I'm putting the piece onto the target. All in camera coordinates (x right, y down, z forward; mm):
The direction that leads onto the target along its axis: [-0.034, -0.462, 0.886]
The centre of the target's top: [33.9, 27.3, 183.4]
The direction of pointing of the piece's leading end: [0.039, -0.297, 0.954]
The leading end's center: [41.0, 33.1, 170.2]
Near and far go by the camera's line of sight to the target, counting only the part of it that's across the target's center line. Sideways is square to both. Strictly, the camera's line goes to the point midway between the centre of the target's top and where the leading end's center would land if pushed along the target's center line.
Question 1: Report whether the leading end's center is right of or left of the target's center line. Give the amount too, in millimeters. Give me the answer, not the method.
right, 6 mm

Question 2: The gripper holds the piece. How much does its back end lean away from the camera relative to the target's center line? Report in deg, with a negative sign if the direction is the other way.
-11

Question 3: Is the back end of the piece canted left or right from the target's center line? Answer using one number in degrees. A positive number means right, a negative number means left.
0
